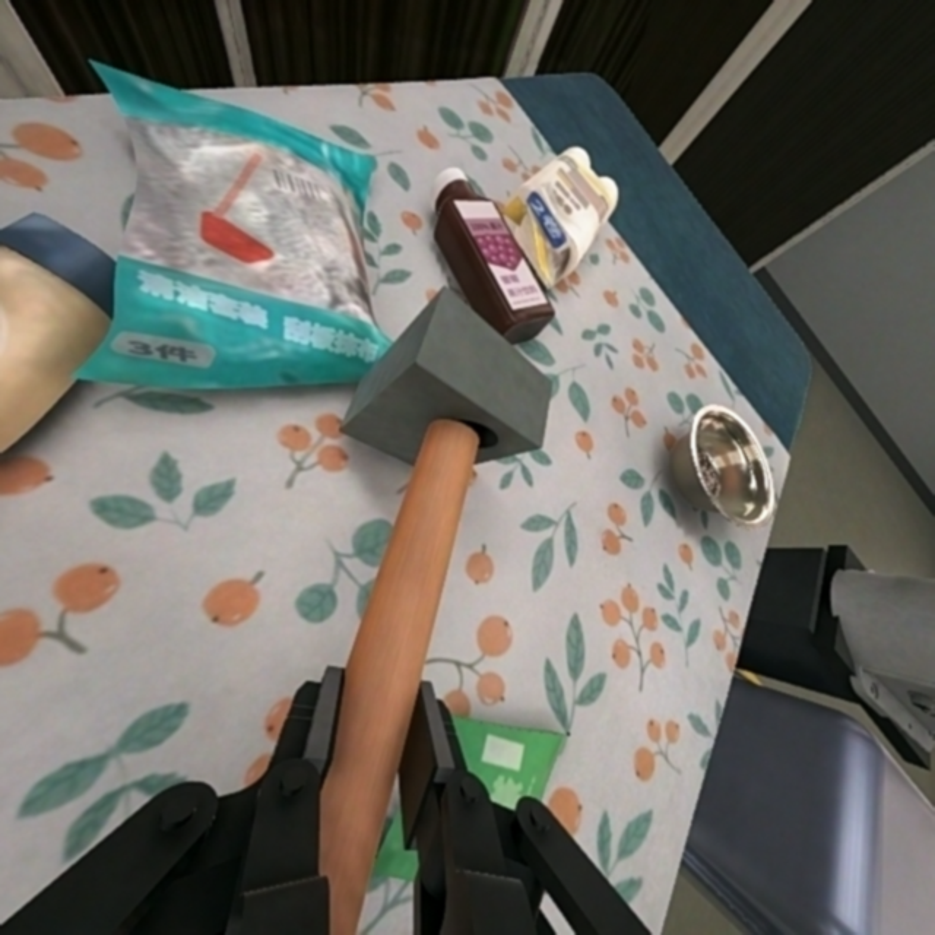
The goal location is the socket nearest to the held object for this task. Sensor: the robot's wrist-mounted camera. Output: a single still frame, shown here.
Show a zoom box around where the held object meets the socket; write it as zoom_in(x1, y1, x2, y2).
zoom_in(300, 350, 590, 640)
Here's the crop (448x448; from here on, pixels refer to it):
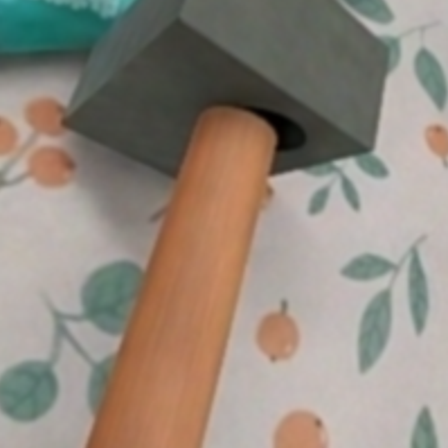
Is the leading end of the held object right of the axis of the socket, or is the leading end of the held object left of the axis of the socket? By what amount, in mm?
8.5 mm left
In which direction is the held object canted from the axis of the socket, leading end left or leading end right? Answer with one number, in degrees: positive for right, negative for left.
0
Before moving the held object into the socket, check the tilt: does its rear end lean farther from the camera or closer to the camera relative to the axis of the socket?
Closer
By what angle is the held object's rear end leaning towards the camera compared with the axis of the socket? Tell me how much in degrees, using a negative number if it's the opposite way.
2
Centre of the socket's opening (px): (264, 130)
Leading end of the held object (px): (238, 128)
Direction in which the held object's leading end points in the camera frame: [0.23, -0.89, 0.39]
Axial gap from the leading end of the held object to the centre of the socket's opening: 1.9 mm
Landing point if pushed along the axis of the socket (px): (240, 123)
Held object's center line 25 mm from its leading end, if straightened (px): (218, 199)
